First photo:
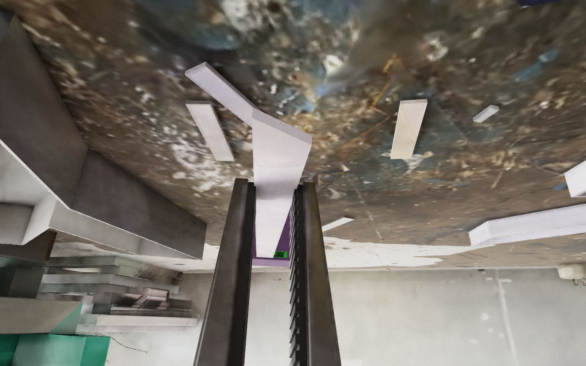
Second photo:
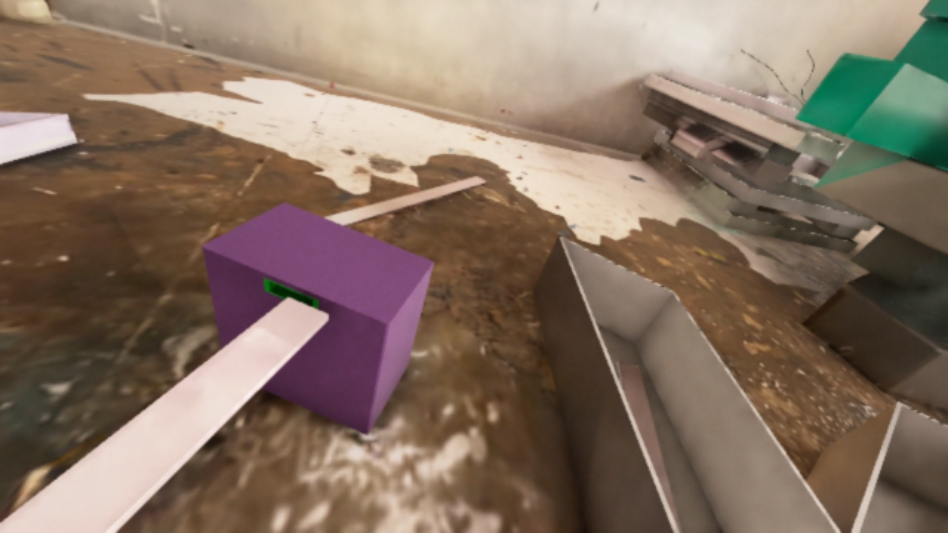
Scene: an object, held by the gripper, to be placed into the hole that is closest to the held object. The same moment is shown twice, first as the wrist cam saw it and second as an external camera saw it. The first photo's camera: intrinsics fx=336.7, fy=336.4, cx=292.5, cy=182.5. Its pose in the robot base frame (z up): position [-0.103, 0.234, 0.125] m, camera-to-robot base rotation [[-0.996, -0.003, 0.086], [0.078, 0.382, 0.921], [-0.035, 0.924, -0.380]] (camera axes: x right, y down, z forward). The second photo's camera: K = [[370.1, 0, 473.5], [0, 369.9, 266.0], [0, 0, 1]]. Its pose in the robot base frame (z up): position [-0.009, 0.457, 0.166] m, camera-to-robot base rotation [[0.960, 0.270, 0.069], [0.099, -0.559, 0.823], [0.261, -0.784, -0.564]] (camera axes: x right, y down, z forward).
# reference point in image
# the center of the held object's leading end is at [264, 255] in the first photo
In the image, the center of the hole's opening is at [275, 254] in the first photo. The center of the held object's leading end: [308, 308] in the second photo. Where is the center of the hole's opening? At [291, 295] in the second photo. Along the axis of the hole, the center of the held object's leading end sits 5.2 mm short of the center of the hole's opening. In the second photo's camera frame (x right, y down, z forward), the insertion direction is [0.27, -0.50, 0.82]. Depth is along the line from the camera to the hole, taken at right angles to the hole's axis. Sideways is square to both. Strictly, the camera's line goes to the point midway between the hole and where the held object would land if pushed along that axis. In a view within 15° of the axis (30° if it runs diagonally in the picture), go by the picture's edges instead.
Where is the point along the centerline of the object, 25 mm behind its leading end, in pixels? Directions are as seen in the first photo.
[265, 252]

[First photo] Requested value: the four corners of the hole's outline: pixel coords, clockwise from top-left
[266, 251], [285, 252], [284, 257], [266, 256]

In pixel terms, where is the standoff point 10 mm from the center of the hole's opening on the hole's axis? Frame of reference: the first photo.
[276, 252]

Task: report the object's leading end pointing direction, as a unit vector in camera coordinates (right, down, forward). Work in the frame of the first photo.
[-0.10, 0.33, 0.94]

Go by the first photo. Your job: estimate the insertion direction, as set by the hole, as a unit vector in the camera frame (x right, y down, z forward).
[-0.10, 0.38, 0.92]

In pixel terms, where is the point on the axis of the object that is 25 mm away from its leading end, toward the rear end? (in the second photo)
[251, 358]

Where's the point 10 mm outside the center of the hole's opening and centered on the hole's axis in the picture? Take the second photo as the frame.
[270, 312]

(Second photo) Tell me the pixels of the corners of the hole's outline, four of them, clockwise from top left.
[269, 281], [313, 299], [312, 309], [269, 291]

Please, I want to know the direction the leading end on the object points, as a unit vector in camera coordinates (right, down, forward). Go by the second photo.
[0.25, -0.46, 0.85]

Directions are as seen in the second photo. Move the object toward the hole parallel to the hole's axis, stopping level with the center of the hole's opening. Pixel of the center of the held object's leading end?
[317, 299]

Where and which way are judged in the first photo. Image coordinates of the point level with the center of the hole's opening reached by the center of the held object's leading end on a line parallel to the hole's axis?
[264, 256]

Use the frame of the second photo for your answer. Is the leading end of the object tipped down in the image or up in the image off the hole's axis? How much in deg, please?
1.5 degrees down

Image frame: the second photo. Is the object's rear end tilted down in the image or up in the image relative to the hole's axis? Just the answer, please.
Up

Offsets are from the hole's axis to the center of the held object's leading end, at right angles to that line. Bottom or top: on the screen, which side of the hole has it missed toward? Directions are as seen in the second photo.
bottom

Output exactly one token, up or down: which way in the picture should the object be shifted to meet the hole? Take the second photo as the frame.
up

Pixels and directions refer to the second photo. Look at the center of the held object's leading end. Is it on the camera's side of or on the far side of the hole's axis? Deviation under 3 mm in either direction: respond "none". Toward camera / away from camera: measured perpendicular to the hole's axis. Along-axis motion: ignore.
Camera's side

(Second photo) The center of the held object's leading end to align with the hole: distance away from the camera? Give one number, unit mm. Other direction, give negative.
8

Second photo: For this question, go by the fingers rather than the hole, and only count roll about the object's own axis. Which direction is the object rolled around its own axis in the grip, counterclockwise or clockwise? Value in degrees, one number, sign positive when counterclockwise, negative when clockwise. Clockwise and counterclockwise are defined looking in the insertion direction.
-1.2
